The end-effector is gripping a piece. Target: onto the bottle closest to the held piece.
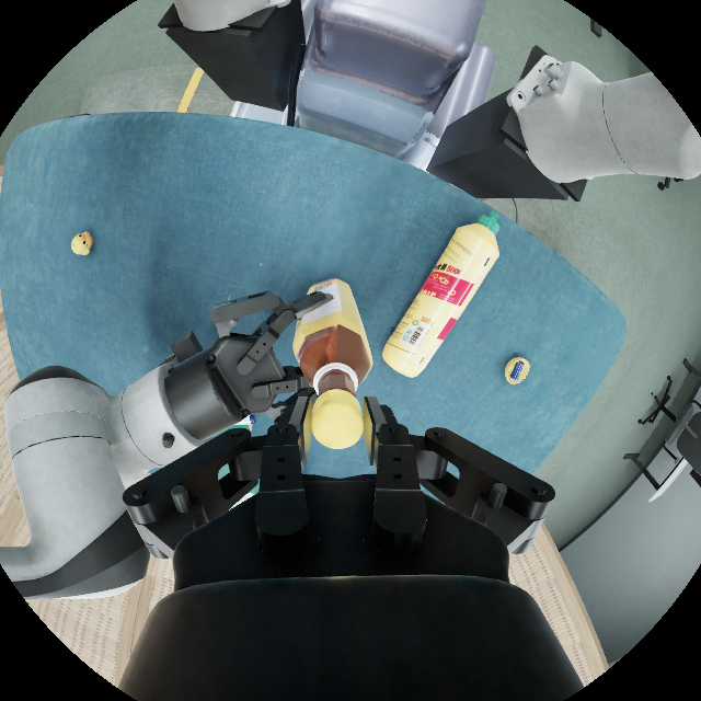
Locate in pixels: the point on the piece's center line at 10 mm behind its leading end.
[338, 419]
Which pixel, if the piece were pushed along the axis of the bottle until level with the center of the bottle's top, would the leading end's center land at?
[337, 405]
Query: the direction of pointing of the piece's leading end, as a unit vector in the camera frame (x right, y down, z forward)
[-0.06, -0.21, 0.97]
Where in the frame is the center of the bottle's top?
[336, 401]
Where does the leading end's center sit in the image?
[337, 412]
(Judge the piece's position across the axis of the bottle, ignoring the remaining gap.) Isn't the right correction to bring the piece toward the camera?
Yes
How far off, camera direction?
2.5 mm too far from the camera.
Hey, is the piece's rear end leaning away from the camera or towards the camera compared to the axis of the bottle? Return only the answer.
Towards
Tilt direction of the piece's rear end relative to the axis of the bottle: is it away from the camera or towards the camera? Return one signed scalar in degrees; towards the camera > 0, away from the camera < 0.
15
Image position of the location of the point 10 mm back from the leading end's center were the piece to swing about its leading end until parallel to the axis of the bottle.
[338, 423]
